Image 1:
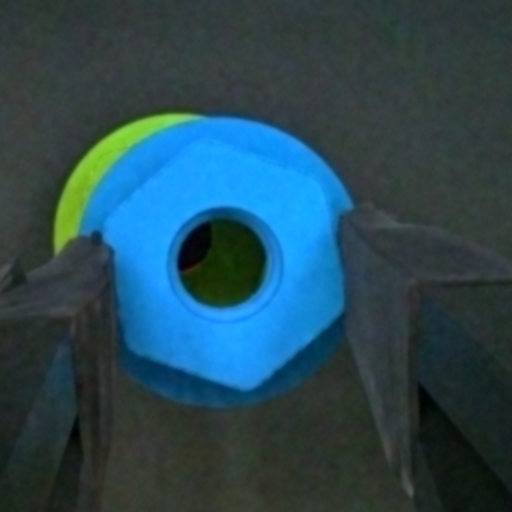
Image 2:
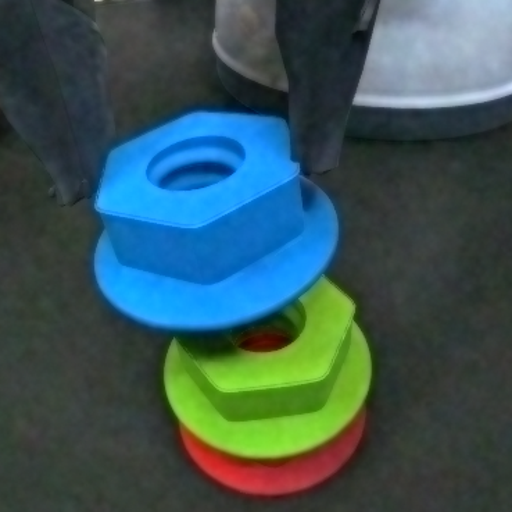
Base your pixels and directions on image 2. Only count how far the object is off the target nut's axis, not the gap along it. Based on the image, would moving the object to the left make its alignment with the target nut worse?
Yes

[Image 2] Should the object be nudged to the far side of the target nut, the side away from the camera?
No

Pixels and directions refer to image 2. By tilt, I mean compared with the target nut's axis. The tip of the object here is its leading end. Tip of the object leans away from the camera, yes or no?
No

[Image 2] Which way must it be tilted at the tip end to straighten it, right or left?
left

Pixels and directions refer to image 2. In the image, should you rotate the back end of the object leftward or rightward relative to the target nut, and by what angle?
Rightward, 4°

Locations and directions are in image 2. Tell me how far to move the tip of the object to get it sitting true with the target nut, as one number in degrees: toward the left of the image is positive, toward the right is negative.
4°
